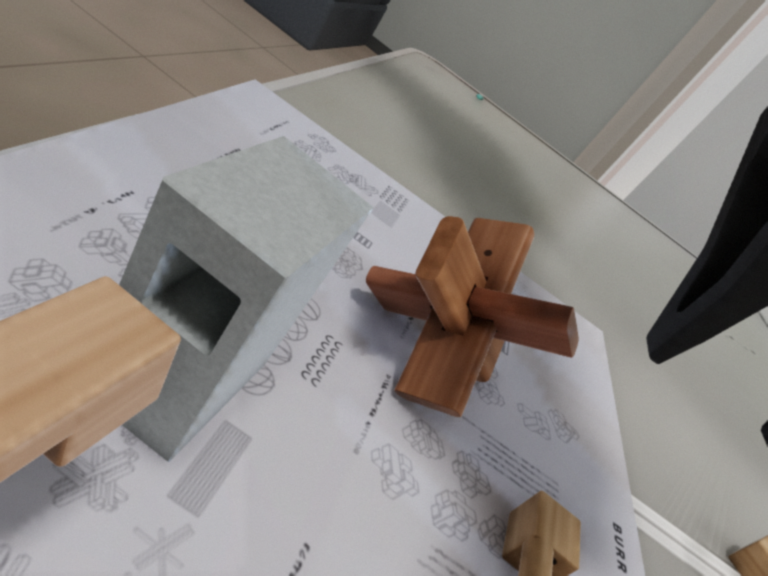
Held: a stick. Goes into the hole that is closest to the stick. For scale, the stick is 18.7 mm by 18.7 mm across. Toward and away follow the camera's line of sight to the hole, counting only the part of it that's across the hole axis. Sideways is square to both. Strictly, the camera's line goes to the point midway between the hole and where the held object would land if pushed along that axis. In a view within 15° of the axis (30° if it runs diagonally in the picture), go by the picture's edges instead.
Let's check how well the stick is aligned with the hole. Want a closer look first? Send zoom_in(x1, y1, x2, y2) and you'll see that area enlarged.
zoom_in(0, 100, 390, 490)
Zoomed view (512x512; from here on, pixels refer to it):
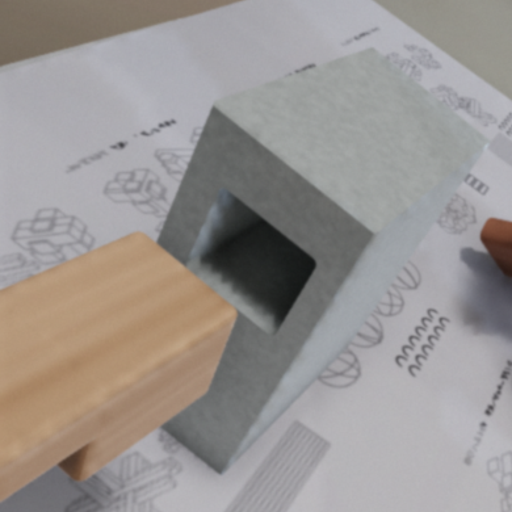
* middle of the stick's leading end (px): [176, 312]
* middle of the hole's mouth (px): [248, 264]
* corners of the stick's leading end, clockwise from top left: [140, 225], [243, 309], [210, 392], [118, 314]
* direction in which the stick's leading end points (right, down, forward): [0.41, -0.38, 0.83]
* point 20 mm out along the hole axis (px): [162, 322]
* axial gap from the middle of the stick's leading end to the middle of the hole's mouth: 21 mm
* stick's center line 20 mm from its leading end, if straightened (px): [55, 393]
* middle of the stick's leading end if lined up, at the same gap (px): [157, 325]
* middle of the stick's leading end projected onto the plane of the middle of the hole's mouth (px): [266, 252]
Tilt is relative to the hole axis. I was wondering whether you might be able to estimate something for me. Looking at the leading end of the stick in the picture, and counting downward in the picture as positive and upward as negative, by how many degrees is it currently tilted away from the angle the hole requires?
+4°
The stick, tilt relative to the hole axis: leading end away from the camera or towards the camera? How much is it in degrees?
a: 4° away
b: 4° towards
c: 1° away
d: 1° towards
b
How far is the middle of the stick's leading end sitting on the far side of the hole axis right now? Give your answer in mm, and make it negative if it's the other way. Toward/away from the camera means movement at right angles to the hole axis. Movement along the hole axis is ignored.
-5
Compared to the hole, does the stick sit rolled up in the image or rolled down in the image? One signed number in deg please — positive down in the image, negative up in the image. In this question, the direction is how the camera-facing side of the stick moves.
-4
